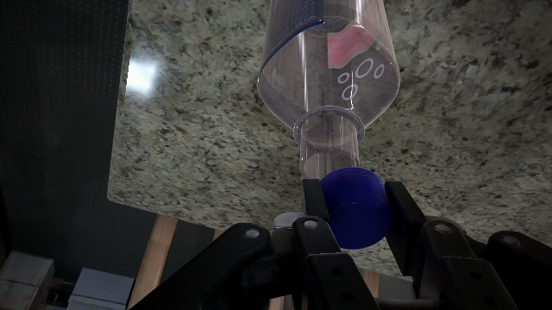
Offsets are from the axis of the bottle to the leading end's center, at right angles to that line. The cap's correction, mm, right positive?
-7.8 mm
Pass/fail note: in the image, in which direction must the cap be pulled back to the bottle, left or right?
Left
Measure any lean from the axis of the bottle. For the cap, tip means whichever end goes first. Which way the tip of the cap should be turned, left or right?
It should be turned to the right.
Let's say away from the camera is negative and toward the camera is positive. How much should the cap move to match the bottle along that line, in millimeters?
+10.2 mm
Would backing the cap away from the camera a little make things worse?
Yes
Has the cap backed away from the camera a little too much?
Yes
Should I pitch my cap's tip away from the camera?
No.
